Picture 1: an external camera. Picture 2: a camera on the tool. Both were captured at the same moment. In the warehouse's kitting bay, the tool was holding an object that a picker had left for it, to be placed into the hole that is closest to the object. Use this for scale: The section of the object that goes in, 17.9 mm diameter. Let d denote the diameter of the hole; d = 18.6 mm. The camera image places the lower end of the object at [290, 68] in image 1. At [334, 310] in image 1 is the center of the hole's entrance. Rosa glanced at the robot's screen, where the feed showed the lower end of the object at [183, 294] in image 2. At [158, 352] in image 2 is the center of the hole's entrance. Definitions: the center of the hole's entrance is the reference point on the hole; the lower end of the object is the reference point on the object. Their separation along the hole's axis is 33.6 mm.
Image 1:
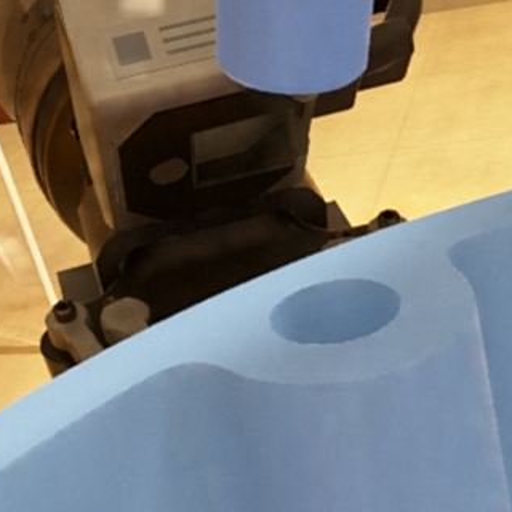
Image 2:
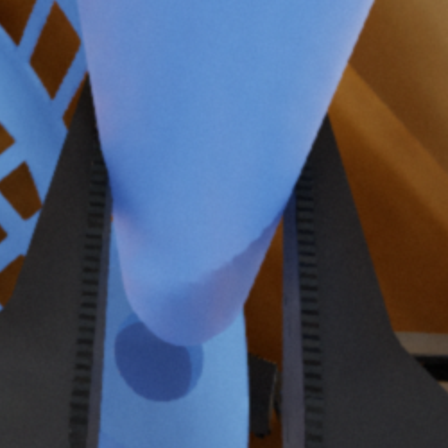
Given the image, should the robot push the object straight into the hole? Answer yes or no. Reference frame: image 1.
No. Tilt the object's back end 11° to the left and 5° further from the camera, pivoting on its leading end. Shift the object 1 mm to the right and 2 mm further from the camera. Then slide it straight in.
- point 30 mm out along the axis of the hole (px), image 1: [304, 92]
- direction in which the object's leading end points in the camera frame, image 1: [-0.03, 0.72, 0.69]
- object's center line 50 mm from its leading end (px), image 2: [189, 236]
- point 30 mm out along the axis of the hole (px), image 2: [186, 312]
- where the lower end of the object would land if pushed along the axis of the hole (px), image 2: [152, 341]
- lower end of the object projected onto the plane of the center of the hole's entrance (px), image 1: [327, 318]
